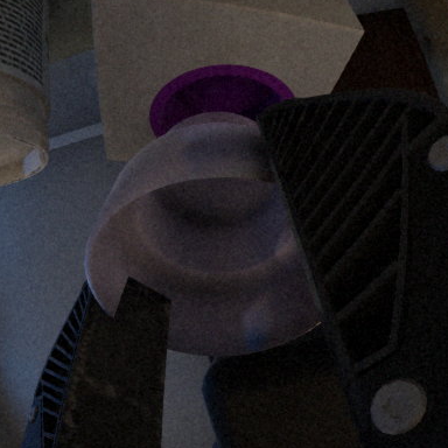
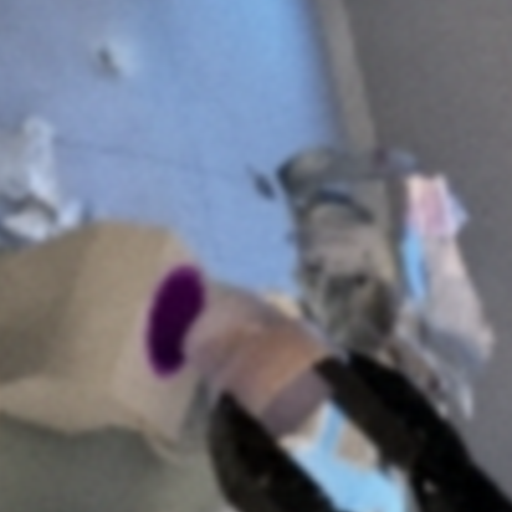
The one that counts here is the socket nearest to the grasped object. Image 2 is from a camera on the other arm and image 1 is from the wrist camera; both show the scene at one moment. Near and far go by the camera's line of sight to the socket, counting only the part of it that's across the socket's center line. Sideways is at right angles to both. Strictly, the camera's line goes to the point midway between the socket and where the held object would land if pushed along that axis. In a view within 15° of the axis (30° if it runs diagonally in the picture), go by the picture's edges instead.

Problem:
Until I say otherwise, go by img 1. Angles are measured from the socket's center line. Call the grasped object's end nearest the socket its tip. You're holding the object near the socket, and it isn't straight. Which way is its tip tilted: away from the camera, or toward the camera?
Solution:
away

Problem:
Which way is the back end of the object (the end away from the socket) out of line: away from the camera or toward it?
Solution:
Toward it

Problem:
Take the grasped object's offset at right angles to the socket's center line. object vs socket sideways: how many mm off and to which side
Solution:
3.3 mm, left

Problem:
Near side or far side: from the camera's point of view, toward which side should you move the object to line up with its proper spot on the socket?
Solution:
Near side

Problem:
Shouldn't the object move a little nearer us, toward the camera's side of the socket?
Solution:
Yes

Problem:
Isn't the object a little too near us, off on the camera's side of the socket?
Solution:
No
